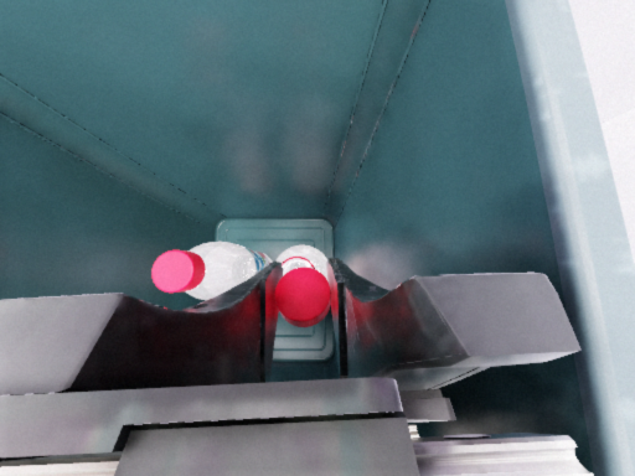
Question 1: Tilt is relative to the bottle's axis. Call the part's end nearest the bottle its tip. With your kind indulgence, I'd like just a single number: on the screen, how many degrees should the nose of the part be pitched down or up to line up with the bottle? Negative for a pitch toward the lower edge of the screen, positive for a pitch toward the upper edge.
+26°

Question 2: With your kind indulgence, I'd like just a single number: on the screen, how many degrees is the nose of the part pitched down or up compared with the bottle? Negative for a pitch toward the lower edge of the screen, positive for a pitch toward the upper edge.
-26°

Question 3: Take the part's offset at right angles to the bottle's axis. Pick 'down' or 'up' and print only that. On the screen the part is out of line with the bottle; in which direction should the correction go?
up

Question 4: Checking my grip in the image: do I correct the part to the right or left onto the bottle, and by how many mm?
Left, 9 mm
